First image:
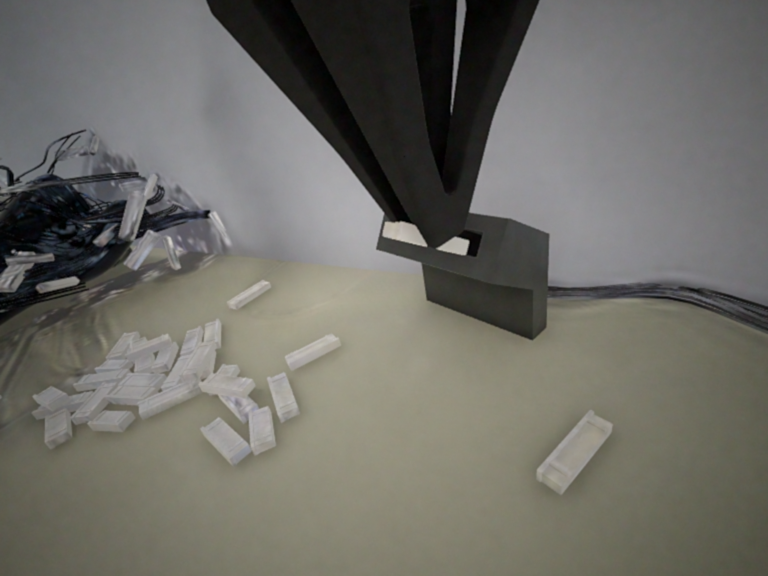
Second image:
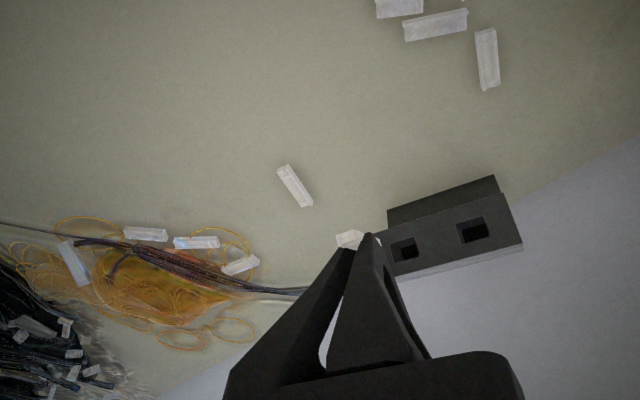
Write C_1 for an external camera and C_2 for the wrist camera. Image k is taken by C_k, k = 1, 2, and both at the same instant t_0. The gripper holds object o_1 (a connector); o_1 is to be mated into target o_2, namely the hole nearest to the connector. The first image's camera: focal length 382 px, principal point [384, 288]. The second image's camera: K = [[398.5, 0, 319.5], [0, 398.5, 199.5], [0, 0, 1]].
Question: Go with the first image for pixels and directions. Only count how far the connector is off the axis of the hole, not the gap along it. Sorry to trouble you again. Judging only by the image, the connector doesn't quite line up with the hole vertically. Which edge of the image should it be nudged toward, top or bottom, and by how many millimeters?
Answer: Top, 2.1 mm
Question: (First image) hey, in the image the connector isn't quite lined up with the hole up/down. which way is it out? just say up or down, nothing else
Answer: down
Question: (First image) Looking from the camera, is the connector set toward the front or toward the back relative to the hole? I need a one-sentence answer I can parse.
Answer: It is set toward the front.
